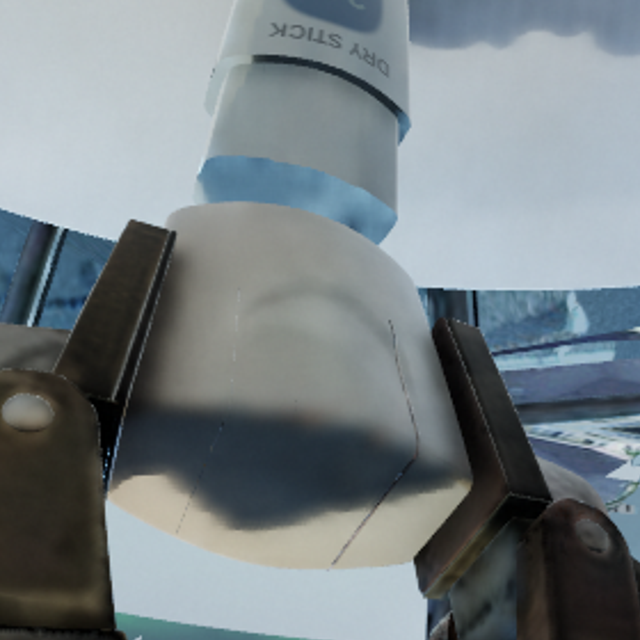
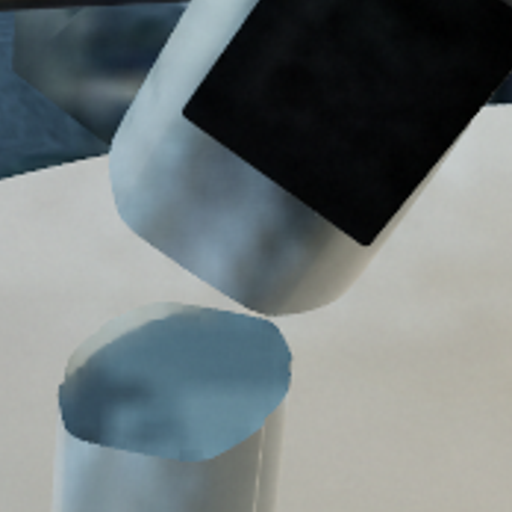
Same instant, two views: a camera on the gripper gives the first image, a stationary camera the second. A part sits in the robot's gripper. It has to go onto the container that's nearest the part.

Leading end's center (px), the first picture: (282, 287)
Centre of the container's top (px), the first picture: (294, 209)
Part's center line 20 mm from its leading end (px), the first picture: (283, 363)
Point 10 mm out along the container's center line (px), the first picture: (288, 251)
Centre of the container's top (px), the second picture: (178, 371)
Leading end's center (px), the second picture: (239, 202)
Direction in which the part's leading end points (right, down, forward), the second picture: [-0.48, 0.72, 0.49]
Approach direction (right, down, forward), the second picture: [-0.06, 0.88, 0.48]
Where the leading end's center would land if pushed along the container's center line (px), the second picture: (222, 373)
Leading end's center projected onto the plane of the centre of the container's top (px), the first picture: (295, 193)
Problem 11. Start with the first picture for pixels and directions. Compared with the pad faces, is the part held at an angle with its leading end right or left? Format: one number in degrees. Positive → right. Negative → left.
-1
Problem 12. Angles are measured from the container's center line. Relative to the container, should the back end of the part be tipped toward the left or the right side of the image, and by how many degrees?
Toward the left side, 4 degrees
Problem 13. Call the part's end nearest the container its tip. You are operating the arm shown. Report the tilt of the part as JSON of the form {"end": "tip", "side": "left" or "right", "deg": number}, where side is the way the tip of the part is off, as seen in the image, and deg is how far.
{"end": "tip", "side": "left", "deg": 4}
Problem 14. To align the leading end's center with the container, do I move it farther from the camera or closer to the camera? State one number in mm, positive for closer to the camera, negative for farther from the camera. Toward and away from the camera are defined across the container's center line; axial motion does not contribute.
-5.0
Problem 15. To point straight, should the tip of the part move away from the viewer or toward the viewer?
toward
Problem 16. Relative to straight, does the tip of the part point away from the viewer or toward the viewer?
away
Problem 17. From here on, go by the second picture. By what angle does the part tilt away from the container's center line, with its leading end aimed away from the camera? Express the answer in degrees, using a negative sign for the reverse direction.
3
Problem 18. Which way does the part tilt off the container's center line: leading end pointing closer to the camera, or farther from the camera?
Farther
